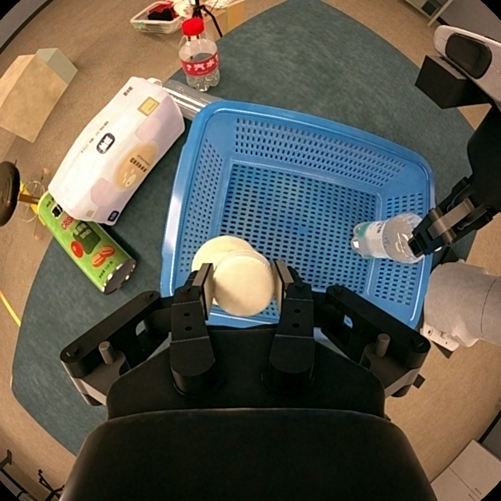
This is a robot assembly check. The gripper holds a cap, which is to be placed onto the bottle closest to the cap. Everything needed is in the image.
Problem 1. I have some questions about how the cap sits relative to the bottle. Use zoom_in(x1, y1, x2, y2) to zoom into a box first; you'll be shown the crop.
zoom_in(170, 230, 300, 360)
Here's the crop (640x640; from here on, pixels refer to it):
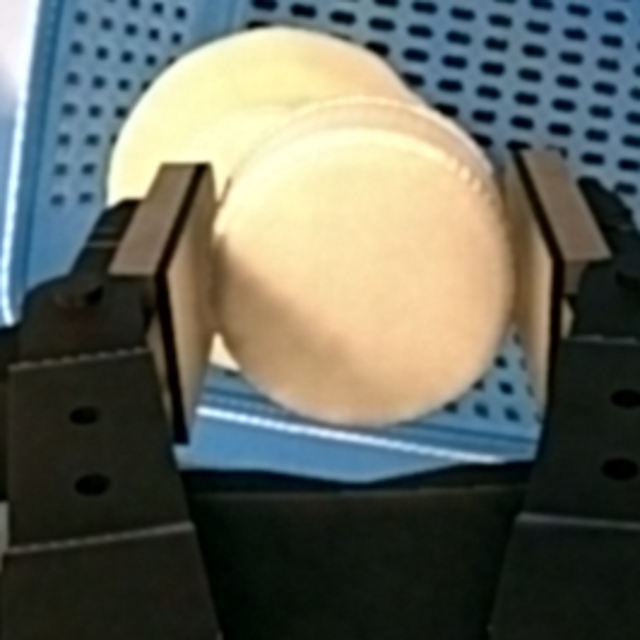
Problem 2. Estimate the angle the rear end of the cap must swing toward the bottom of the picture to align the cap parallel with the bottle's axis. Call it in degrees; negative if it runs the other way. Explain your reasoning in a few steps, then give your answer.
Leading end at x=362, y=235
20 mm back along its center line: x=362, y=287
If it were straight, that would be at x=364, y=257
The difference has a component of 30.9 px toward the bottom of the picture
At about 8.16 px/mm, that's 30.9 / 8.16 = 3.8 mm
Its rear end leans asin(3.8 / 20) = 11° that way, so its leading end points toward the top of the picture
=> -11
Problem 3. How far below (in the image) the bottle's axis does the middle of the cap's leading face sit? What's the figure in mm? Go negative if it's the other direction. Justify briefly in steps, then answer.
Leading end at x=362, y=235, bottle at x=269, y=227
Gap along the axis ≈ 20.5 mm
Pushed straight on, it lands at x=360, y=217
Its miss has a component of 9.4 px toward the top of the picture
Scale that way ≈ 6.39 px/mm
Offset = 9.4 / 6.39 = 1.5 mm
=> -1.5
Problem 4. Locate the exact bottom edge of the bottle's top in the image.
x=271, y=337
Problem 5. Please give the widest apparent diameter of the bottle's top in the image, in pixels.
224
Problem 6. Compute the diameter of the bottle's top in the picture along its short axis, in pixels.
216
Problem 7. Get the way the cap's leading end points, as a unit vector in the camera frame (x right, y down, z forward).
[-0.03, -0.20, 0.98]
